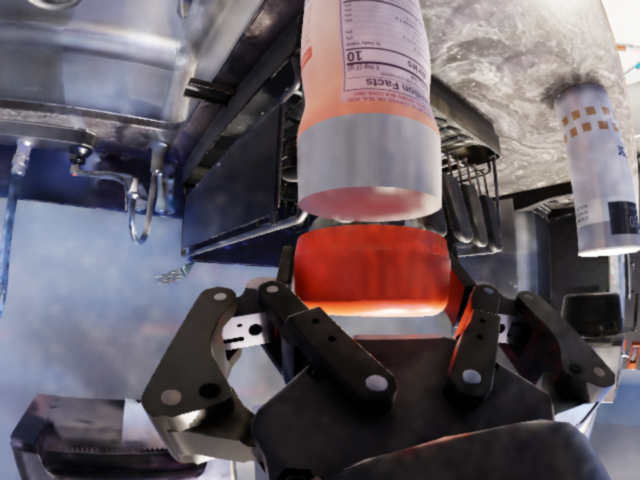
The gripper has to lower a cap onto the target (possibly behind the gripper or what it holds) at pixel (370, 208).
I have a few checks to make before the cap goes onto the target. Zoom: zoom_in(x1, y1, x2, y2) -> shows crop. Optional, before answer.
zoom_in(230, 130, 470, 370)
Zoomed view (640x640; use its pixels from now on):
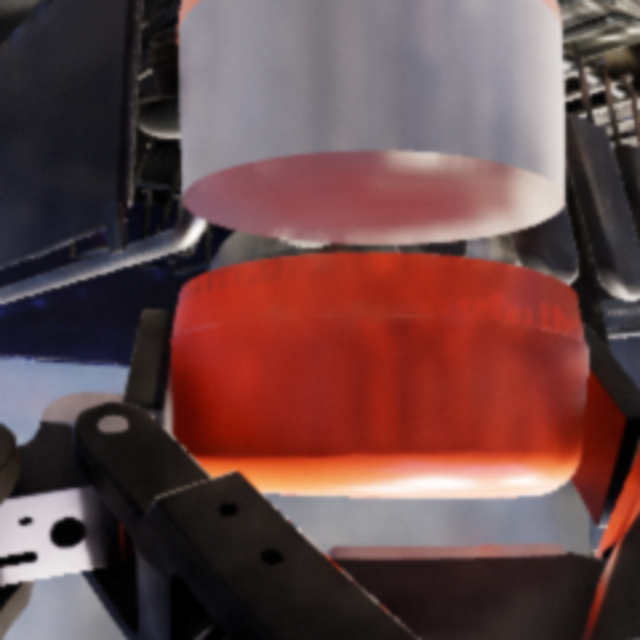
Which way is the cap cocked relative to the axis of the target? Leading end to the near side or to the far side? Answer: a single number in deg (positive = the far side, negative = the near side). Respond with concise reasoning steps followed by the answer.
If it were straight, the cap would be seen about 82° from end-on
It's seen about 78° from end-on
Its back end leans 82 - 78 = 4° to the near side, so its leading end points to the far side
Final answer: 4
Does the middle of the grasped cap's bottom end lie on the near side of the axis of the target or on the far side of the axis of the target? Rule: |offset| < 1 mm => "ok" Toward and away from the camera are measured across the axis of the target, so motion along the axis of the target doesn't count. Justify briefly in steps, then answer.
Leading end at [378, 302], target at [373, 208]
Gap along the axis ≈ 15.2 mm
Pushed straight on, it lands at [378, 220]
Its miss has a component of 11.9 px to the far side
Scale that way ≈ 1.3 px/mm
Offset = 11.9 / 1.3 = 9.2 mm
Final answer: Far side
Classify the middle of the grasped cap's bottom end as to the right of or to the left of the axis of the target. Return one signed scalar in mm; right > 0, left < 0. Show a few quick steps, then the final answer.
Leading end at [378, 302], target at [373, 208]
Gap along the axis ≈ 15.2 mm
Pushed straight on, it lands at [378, 220]
Its miss has a component of 4.9 px right
Scale that way ≈ 5.56 px/mm
Offset = 4.9 / 5.56 = 0.9 mm
Final answer: 0.9
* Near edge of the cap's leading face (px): [379, 250]
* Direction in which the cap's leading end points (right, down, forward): [0.04, -0.98, 0.21]
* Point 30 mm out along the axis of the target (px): [372, 382]
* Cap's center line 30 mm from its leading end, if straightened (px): [376, 468]
